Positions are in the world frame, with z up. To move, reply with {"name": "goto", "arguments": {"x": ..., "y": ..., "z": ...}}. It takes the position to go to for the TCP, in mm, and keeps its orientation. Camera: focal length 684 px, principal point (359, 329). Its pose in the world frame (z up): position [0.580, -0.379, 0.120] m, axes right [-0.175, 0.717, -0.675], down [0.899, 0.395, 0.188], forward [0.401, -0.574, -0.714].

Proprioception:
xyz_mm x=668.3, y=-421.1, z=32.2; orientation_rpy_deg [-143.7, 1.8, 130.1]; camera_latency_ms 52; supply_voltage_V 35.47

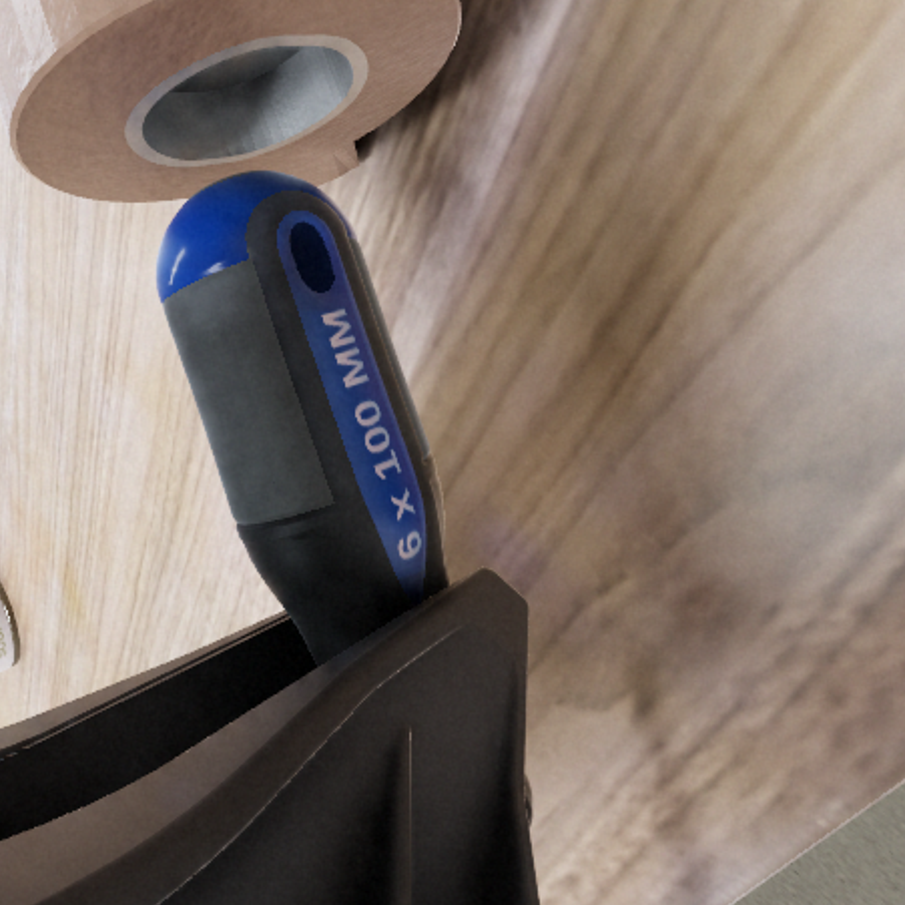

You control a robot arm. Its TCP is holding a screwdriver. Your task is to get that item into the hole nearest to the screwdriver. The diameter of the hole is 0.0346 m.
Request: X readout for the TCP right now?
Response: 668.3
